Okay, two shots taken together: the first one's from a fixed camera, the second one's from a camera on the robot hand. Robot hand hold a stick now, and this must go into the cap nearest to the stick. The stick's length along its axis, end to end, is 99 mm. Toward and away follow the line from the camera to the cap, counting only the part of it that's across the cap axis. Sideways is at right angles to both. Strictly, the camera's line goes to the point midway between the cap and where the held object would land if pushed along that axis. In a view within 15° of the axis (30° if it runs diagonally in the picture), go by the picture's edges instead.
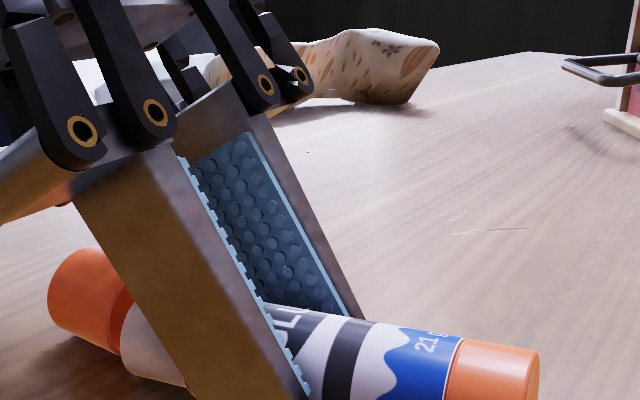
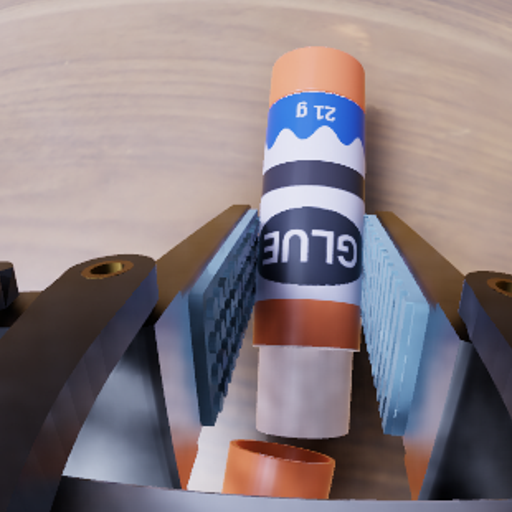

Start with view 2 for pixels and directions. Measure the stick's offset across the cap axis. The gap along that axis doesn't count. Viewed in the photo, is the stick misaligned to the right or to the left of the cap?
Right
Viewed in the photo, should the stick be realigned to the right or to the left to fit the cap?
Left
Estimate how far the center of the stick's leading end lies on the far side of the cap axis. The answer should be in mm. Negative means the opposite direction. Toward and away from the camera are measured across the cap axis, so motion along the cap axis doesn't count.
2.6
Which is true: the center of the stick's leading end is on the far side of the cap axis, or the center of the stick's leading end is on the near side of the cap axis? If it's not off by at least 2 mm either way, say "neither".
Far side
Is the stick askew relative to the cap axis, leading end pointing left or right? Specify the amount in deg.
Right, 8.1 degrees
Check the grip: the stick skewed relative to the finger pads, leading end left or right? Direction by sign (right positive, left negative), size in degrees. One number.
0.0
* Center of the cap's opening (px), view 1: [143, 311]
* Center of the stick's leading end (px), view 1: [148, 332]
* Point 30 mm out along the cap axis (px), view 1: [227, 346]
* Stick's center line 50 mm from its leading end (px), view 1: [318, 368]
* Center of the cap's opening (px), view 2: [282, 451]
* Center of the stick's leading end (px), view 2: [302, 429]
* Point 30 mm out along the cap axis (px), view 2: [305, 329]
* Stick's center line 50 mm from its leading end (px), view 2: [311, 229]
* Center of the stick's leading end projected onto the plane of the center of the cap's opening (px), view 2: [298, 452]
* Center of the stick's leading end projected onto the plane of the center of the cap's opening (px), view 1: [133, 325]
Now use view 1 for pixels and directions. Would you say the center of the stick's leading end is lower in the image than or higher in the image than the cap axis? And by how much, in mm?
Lower, 4.4 mm
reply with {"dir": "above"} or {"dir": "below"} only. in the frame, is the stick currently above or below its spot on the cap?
{"dir": "below"}
